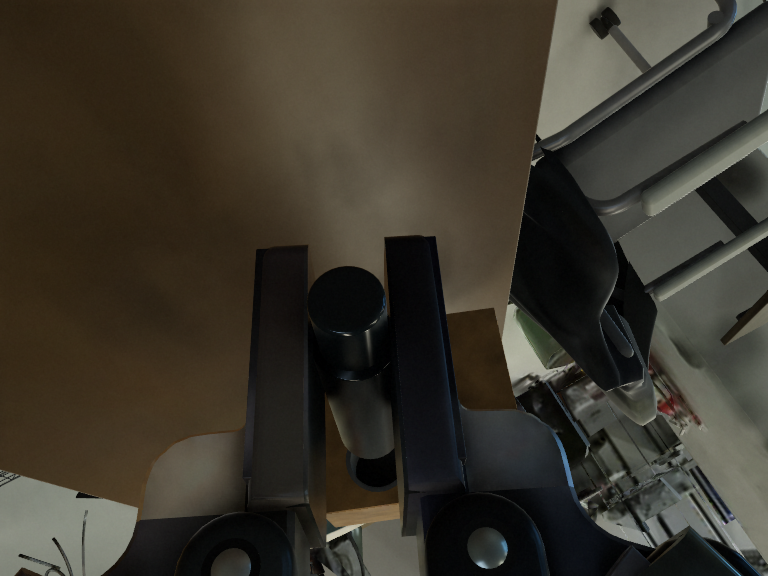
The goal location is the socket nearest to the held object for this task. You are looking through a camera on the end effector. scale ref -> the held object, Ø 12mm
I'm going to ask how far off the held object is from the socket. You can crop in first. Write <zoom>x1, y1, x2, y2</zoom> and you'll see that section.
<zoom>250, 320, 490, 560</zoom>
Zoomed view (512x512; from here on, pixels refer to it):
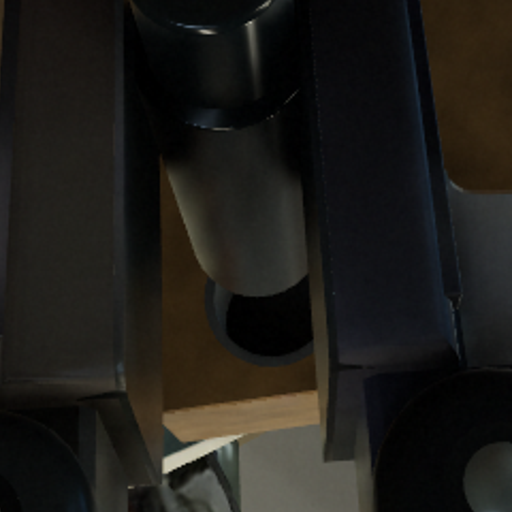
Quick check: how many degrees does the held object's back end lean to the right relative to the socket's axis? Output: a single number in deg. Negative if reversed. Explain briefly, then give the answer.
Leading end at [257, 231]
30 mm back along its center line: [234, 112]
If it were straight, that would be at [225, 122]
The difference has a component of 9.3 px to the right
At about 13.91 px/mm, that's 9.3 / 13.91 = 0.7 mm
Its back end leans asin(0.7 / 30) = 1° that way, so its leading end points to the left
So: 1
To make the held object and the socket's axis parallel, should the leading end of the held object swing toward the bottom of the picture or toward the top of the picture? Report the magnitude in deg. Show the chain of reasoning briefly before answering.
Leading end at [257, 231]
30 mm back along its center line: [234, 112]
If it were straight, that would be at [225, 122]
The difference has a component of 10.3 px toward the top of the picture
At about 13.3 px/mm, that's 10.3 / 13.3 = 0.8 mm
Its back end leans asin(0.8 / 30) = 2° that way, so its leading end points toward the bottom of the picture
So: Up, 2°
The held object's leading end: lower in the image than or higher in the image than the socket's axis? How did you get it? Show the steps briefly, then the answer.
Leading end at [257, 231], socket at [272, 296]
Gap along the axis ≈ 35.6 mm
Pushed straight in, it lands at [281, 312]
Its miss has a component of 16.6 px toward the bottom of the picture
Scale that way ≈ 8.84 px/mm
Offset = 16.6 / 8.84 = 1.9 mm
So: Lower
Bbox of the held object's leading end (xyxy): [193, 169, 323, 297]
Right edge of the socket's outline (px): [330, 295]
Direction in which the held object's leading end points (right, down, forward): [0.04, 0.48, 0.88]
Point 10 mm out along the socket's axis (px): [266, 276]
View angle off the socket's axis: 13°
